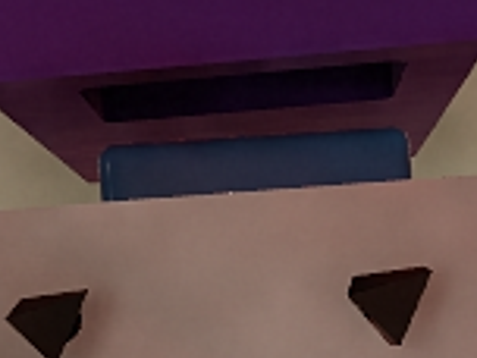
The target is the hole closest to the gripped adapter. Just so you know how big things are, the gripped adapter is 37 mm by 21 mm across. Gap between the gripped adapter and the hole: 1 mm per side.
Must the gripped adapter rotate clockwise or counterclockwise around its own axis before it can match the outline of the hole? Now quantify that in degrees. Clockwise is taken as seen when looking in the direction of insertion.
7° counterclockwise
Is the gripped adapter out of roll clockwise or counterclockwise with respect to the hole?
Clockwise
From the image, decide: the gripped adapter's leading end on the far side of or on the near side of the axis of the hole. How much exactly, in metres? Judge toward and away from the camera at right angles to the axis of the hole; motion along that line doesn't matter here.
0.0002 m to the far side
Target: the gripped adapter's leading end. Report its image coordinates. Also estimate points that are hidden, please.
(245, 139)
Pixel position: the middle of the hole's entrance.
(244, 94)
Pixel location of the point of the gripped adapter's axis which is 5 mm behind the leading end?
(248, 179)
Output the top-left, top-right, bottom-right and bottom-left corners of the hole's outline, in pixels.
(76, 88), (408, 59), (392, 98), (104, 123)
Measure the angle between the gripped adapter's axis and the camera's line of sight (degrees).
81
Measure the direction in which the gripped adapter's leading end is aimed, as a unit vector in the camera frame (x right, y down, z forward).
[-0.07, -0.99, 0.14]
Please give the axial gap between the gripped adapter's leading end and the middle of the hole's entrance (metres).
0.0058
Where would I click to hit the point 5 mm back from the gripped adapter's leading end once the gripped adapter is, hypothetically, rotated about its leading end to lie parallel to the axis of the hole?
(248, 179)
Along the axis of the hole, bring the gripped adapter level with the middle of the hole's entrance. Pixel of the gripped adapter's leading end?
(242, 94)
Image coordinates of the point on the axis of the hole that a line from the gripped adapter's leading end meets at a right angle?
(248, 139)
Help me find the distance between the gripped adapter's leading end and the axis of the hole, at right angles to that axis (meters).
0.0003
